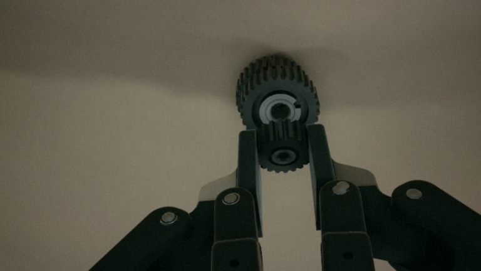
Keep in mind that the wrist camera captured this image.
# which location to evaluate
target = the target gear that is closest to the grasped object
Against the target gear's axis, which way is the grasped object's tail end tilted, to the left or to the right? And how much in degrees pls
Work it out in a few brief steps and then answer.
Leading end at (281, 136)
10 mm back along its center line: (283, 157)
If it were straight, that would be at (283, 151)
The difference has a component of 0.0 px to the right
At about 2.69 px/mm, that's 0.0 / 2.69 = 0.0 mm
Its tail end leans asin(0.0 / 10) = 0° that way
Answer: 0°

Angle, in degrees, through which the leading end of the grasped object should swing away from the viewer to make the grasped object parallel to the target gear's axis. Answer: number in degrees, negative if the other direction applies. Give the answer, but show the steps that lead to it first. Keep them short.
Leading end at (281, 136)
10 mm back along its center line: (283, 157)
If it were straight, that would be at (283, 151)
The difference has a component of 7.1 px away from the viewer
At about 2.22 px/mm, that's 7.1 / 2.22 = 3.2 mm
Its tail end leans asin(3.2 / 10) = 19° that way, so its leading end points toward the viewer
Answer: 19

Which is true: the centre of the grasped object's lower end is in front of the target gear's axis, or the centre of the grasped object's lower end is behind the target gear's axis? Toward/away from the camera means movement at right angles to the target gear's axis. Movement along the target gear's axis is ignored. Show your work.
Leading end at (281, 136), target gear at (279, 112)
Gap along the axis ≈ 13.4 mm
Pushed straight on, it lands at (280, 119)
Its miss has a component of 7.1 px away from the viewer
Scale that way ≈ 2.12 px/mm
Offset = 7.1 / 2.12 = 3.3 mm
Answer: Behind
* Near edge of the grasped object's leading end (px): (280, 117)
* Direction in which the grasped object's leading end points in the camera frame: [-0.02, -0.77, 0.64]
